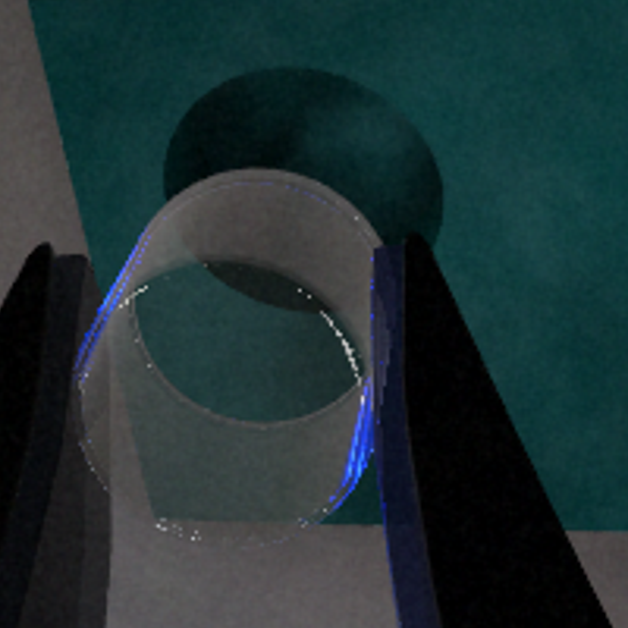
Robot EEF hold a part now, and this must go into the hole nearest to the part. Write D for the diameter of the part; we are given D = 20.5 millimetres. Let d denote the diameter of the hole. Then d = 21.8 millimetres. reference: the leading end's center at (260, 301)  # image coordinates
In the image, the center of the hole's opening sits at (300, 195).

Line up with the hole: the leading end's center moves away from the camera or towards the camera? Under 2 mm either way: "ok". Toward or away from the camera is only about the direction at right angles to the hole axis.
Towards

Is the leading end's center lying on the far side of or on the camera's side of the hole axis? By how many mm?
Far side, 6.1 mm

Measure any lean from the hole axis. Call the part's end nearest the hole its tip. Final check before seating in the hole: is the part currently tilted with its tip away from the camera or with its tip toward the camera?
It is tilted with its tip 20.0° away from the camera.

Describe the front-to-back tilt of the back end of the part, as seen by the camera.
Leaning toward the camera
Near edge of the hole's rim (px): (344, 77)
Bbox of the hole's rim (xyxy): [164, 67, 443, 312]
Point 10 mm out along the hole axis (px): (274, 265)
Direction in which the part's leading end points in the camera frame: [0.15, -0.23, 0.96]
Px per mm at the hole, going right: 13.0
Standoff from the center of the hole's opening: 6.4 mm
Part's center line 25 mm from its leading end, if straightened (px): (179, 517)
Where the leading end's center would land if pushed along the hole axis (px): (276, 256)
